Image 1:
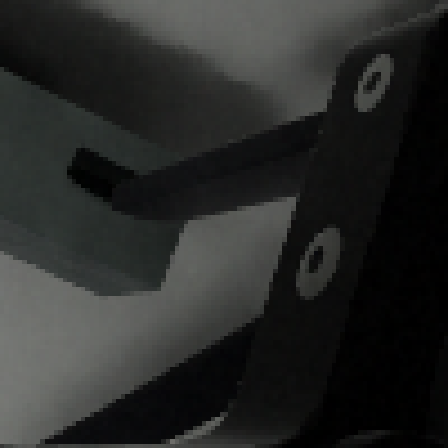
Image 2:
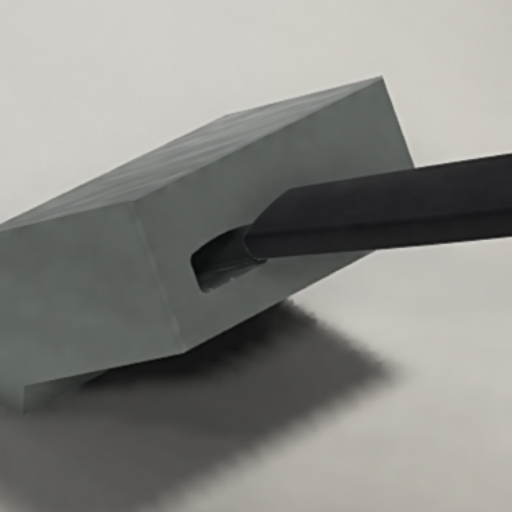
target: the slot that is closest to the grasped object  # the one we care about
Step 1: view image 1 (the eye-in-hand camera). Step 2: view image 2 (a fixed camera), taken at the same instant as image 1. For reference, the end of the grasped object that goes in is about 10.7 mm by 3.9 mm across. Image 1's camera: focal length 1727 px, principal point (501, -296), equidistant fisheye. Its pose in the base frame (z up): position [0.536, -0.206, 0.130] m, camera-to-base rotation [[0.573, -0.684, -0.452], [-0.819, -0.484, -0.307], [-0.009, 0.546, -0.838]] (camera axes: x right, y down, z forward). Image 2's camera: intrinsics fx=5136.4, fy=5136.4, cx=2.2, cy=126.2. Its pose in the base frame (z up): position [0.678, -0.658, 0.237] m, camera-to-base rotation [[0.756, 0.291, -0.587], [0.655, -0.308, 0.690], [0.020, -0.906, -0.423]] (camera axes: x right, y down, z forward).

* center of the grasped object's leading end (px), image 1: (143, 205)
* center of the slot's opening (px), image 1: (112, 182)
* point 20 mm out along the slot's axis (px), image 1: (163, 166)
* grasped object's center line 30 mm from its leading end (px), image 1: (253, 176)
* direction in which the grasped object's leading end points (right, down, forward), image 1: [-0.57, 0.35, 0.75]
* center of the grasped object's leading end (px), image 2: (264, 223)
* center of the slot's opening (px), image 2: (228, 256)
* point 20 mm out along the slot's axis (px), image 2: (361, 226)
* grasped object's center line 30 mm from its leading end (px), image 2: (464, 197)
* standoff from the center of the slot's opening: 9.2 mm
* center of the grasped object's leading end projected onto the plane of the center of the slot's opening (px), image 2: (205, 237)
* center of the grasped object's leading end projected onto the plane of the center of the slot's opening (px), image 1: (121, 211)
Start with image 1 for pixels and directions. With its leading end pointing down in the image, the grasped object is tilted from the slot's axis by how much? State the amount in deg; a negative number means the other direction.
0.0
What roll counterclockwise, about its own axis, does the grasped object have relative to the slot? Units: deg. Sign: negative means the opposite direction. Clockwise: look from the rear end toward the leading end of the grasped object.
16.3
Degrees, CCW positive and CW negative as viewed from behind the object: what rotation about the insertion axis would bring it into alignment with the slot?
-16.3°
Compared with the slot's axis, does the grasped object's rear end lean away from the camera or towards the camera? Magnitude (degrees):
away, 4.9°
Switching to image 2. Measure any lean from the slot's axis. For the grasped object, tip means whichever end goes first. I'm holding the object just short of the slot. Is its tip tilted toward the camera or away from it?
Away from the camera.
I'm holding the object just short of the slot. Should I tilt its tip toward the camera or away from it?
Toward the camera.
